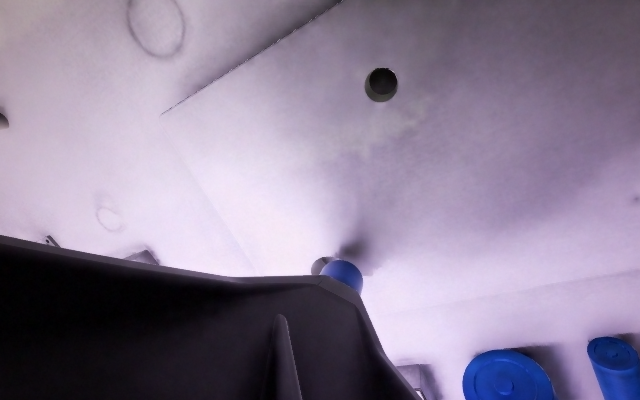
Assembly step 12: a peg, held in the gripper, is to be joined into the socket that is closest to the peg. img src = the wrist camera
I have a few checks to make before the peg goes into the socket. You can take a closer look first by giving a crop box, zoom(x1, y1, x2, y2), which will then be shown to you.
zoom(260, 210, 380, 330)
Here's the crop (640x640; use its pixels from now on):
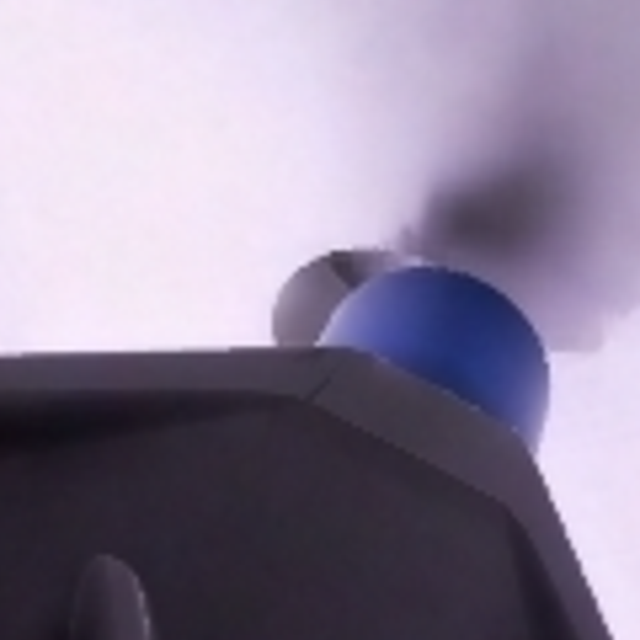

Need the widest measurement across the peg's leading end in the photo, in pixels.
237 px

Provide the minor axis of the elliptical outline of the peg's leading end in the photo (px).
210 px

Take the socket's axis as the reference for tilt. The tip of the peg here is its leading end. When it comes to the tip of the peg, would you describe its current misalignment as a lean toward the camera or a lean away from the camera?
Away

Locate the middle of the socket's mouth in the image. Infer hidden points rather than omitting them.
(382, 342)

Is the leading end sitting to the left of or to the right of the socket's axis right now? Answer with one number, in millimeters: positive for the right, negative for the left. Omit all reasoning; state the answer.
+4.2

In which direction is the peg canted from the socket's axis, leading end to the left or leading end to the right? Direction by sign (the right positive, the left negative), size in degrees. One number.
+4

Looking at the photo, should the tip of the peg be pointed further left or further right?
It should be pointed further left.

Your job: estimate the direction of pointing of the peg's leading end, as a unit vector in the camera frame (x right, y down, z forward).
[0.24, -0.18, 0.95]

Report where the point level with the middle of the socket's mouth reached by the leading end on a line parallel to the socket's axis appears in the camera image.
(451, 304)

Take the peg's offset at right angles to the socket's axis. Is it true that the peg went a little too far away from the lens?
No

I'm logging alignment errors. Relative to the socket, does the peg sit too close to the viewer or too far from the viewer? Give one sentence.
It sits too close to the viewer.

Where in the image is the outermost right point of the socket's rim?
(492, 375)

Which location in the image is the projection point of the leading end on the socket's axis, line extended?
(361, 413)
